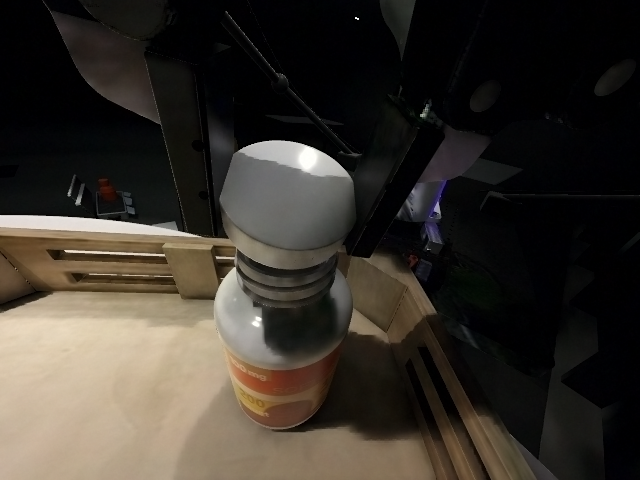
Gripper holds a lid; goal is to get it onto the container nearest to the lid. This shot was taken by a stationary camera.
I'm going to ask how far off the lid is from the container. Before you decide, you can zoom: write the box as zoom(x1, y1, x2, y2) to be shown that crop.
zoom(200, 140, 410, 350)
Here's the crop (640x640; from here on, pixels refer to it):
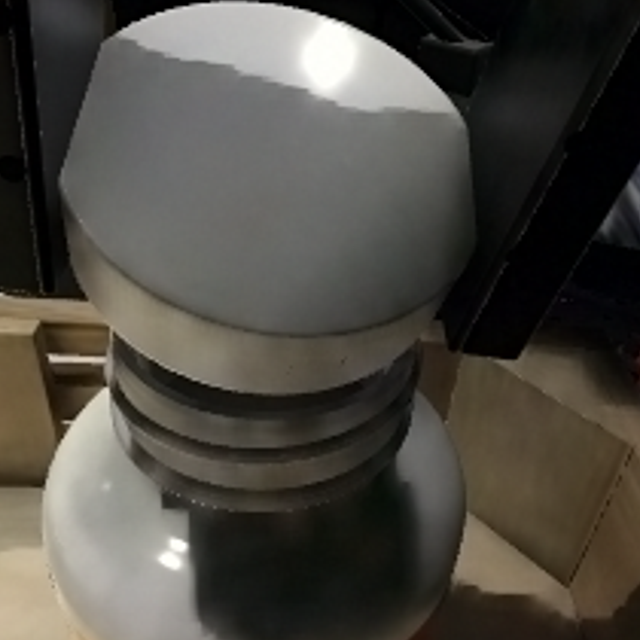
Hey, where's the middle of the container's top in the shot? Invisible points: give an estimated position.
[267, 313]
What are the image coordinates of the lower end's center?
[270, 217]
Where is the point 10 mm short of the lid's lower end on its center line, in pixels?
[284, 153]
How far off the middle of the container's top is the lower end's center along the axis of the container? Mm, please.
12.6 mm
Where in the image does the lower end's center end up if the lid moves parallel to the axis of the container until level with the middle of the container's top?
[267, 315]
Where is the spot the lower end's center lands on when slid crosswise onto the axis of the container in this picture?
[270, 216]
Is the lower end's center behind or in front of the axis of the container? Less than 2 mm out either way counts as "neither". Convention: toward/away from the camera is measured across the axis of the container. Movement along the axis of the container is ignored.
neither
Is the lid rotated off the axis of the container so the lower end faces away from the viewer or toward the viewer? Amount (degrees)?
26 degrees away
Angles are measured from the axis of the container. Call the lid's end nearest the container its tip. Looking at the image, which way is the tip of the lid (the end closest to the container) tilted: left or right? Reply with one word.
left
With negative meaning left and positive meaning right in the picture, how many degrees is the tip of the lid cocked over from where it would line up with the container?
-6°
